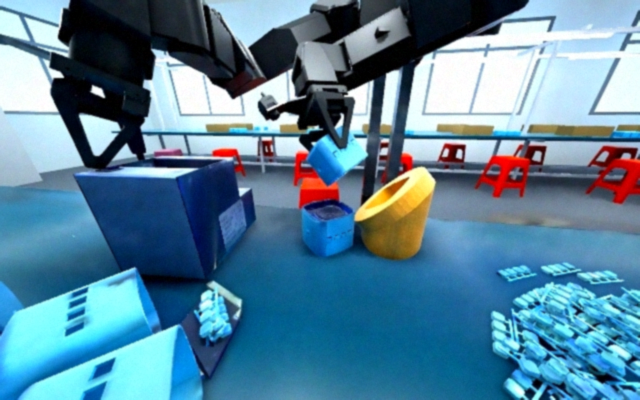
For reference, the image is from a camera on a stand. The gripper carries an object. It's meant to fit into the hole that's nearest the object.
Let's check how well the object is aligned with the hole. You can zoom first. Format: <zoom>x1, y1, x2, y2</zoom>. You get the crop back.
<zoom>330, 110, 460, 240</zoom>
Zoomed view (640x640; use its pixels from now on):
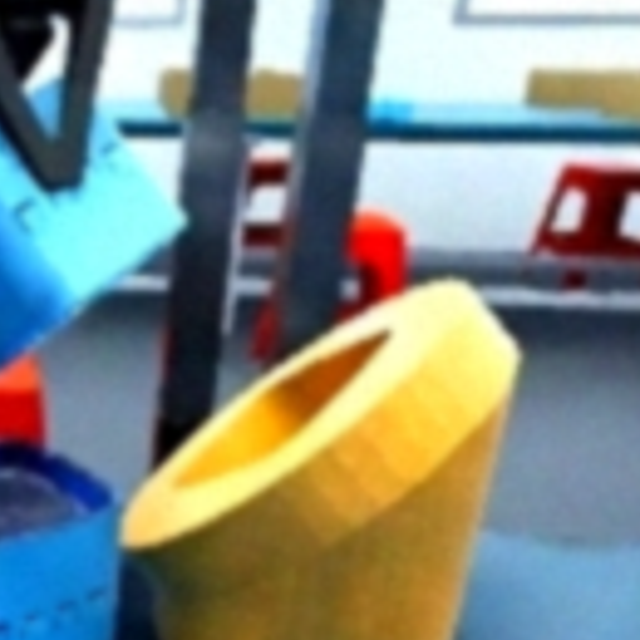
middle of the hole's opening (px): [275, 413]
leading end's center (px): [85, 305]
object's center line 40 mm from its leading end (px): [15, 216]
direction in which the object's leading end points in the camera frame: [0.61, 0.79, 0.01]
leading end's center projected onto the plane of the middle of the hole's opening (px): [216, 463]
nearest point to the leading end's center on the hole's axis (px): [144, 255]

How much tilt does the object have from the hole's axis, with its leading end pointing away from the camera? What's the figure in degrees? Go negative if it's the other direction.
-1

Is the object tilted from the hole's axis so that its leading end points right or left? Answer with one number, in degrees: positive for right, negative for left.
-2
